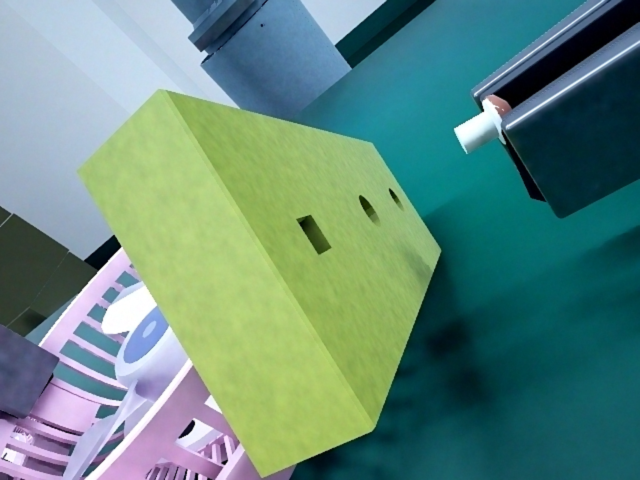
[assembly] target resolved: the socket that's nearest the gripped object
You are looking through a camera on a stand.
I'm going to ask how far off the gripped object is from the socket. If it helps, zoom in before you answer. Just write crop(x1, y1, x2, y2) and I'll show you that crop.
crop(310, 40, 570, 300)
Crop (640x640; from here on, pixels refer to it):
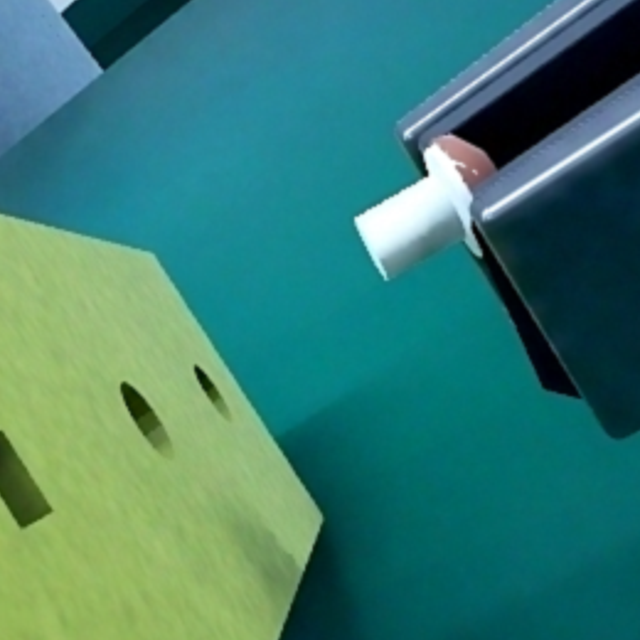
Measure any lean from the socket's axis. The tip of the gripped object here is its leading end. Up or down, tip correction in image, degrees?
Down 5°
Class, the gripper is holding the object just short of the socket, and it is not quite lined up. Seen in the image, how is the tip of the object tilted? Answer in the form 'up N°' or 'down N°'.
up 5°
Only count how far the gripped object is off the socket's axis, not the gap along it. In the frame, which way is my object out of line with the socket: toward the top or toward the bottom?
top
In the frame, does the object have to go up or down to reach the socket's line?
It has to go down in the frame.
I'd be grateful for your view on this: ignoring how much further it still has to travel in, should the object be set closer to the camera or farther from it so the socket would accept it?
farther
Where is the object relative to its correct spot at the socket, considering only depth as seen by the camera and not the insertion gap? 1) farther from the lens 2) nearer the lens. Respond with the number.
2
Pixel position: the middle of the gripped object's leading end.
(370, 249)
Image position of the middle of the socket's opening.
(147, 420)
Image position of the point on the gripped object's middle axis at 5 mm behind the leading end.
(420, 222)
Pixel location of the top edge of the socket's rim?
(121, 381)
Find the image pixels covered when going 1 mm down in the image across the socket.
9.3
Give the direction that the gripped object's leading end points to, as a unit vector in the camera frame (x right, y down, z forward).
[-0.84, 0.45, 0.31]
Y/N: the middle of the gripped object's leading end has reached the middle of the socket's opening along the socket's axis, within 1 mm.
no
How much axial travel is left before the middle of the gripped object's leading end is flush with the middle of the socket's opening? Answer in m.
0.028 m
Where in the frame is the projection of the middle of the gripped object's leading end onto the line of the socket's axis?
(382, 267)
